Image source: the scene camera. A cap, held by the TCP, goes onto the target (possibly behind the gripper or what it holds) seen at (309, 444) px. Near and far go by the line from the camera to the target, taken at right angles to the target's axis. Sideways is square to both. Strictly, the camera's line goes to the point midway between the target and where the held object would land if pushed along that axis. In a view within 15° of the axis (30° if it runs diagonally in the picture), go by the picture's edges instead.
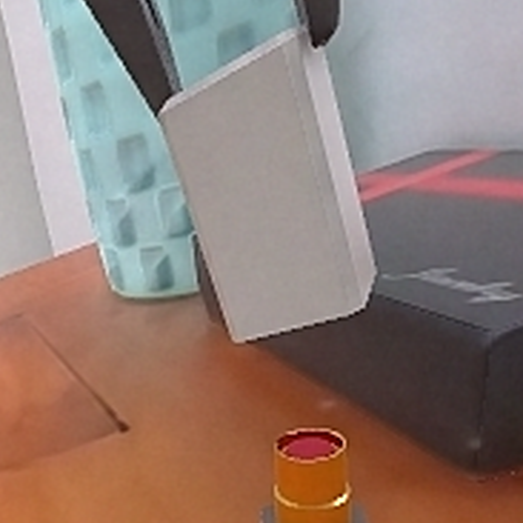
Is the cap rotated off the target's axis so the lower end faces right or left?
right
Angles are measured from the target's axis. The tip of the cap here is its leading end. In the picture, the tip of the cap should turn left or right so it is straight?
left
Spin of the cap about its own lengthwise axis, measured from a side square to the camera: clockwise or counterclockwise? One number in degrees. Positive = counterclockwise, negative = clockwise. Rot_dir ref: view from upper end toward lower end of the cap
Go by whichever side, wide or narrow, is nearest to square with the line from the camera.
-13.8
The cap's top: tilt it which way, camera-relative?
Toward the camera.
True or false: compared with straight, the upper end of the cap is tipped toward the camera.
False
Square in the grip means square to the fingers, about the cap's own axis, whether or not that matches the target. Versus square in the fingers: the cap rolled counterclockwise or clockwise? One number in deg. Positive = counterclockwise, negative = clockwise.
-12.9
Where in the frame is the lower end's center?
(303, 306)
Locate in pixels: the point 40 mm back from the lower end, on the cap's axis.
(240, 87)
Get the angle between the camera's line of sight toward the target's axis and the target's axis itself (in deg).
58.1°
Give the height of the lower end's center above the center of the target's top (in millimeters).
30.8 mm
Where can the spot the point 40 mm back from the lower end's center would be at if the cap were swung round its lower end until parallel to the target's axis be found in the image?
(291, 64)
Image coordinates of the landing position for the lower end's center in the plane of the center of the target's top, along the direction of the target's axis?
(309, 444)
